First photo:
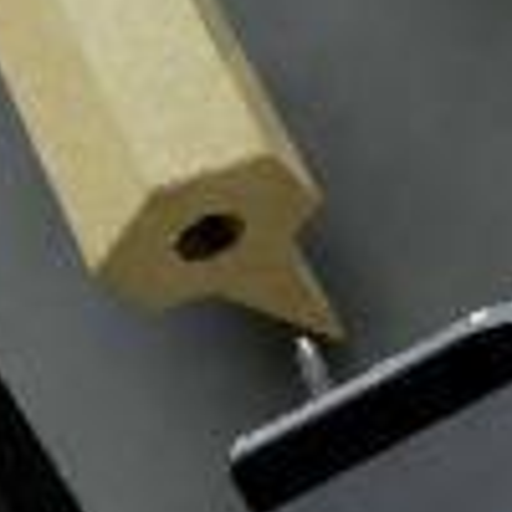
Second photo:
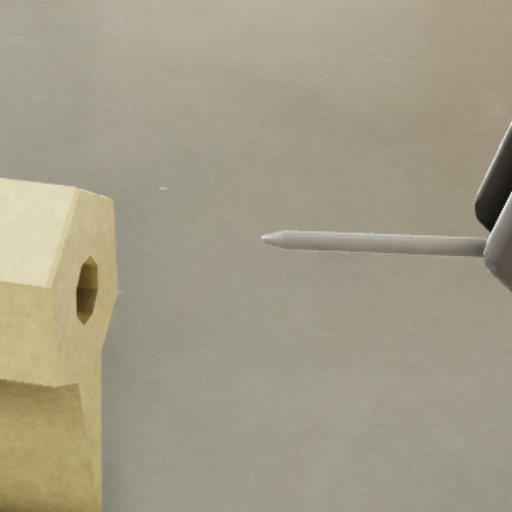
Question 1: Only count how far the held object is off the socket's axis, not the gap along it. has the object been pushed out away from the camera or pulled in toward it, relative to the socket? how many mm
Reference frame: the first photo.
pulled in toward the camera, 7.8 mm
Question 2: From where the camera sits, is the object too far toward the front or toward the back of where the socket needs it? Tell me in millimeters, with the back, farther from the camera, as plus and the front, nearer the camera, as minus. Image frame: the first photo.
-7.8 mm
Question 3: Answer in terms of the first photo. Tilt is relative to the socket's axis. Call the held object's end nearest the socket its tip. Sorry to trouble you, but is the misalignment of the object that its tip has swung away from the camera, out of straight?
Yes
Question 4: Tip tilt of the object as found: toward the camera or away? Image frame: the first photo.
As found, the tip is tilted 5.4° away from the camera.
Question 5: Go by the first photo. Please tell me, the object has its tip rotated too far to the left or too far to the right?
Too far to the right.
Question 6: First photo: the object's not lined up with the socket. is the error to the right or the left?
to the right
